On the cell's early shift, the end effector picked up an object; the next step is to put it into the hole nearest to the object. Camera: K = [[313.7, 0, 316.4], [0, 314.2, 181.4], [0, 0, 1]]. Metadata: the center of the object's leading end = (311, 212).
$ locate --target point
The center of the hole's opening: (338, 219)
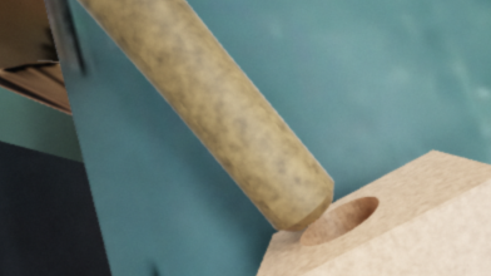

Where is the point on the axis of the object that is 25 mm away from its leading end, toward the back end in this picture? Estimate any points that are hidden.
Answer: (245, 135)

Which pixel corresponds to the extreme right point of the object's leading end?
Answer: (336, 192)

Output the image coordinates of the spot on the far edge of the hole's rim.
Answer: (331, 210)

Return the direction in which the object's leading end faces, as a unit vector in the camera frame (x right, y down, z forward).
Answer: [0.62, 0.75, 0.24]

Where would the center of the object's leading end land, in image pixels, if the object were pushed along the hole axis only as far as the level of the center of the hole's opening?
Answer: (319, 225)

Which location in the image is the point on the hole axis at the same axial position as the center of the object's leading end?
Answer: (330, 205)

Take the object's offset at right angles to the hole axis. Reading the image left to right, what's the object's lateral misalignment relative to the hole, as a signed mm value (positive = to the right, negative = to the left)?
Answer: -5.0 mm

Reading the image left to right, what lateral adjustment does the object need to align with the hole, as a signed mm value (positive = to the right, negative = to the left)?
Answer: +5.0 mm

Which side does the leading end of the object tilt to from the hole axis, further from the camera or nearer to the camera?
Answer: Further

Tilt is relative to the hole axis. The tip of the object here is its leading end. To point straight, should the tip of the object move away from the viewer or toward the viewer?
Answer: toward

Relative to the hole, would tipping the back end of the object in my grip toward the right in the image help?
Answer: Yes

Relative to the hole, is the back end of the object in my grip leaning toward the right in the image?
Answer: No

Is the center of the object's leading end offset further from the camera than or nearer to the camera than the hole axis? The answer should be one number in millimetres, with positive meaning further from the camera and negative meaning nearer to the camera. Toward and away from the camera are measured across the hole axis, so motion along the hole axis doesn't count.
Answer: 4.0

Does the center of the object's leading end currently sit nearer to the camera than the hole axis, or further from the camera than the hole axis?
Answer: Further
